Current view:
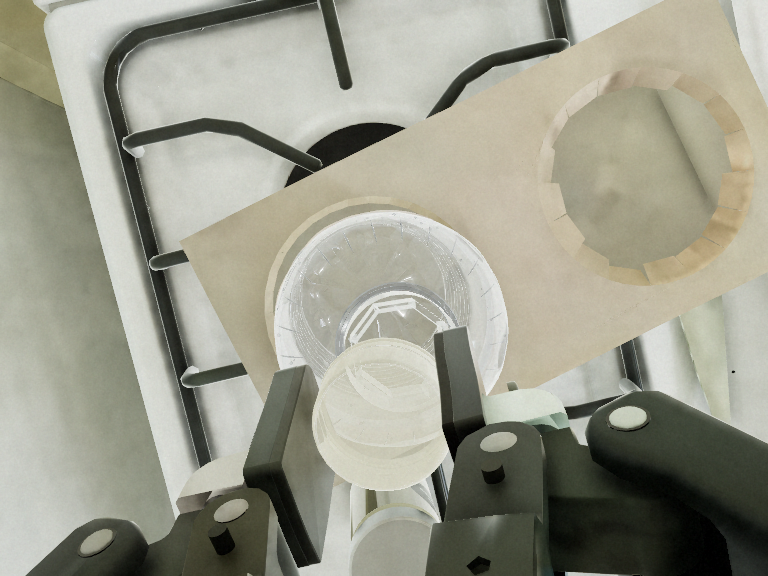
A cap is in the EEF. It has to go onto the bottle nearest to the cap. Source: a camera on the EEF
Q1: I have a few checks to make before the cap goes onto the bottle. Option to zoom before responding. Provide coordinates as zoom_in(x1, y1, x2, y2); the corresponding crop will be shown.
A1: zoom_in(250, 240, 550, 540)
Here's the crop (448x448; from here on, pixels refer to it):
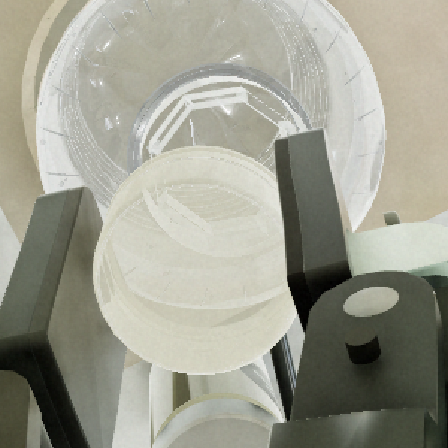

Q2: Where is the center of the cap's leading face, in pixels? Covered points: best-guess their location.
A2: [203, 243]

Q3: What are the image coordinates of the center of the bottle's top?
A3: [227, 168]

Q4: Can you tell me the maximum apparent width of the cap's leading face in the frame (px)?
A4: 202

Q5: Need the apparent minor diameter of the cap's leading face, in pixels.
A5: 190

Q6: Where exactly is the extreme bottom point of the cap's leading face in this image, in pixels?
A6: [204, 337]

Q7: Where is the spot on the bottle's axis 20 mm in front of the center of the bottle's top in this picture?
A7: [239, 192]

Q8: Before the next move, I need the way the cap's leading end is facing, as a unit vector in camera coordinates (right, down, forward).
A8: [0.06, -0.21, 0.98]

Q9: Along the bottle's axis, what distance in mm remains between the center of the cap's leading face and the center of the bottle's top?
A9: Unclear from nearly end-on: about 0 to 10 mm. A side view would help.

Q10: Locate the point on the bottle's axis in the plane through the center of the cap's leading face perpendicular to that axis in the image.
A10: [230, 172]

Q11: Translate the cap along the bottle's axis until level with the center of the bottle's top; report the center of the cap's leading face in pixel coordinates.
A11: [201, 236]

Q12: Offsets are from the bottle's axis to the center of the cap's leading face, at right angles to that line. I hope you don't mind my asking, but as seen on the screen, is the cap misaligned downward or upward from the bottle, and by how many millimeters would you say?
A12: Downward, 9.6 mm

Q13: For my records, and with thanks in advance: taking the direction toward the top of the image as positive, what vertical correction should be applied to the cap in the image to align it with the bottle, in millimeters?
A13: +9.6 mm

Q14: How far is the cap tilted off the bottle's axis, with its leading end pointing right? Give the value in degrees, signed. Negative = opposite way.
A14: 6

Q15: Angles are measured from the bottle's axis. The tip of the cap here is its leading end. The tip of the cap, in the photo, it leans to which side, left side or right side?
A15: right

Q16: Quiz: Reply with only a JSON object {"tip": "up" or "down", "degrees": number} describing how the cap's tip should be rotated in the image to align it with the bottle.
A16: {"tip": "down", "degrees": 9}

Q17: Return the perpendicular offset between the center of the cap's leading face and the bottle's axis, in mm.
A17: 10.3
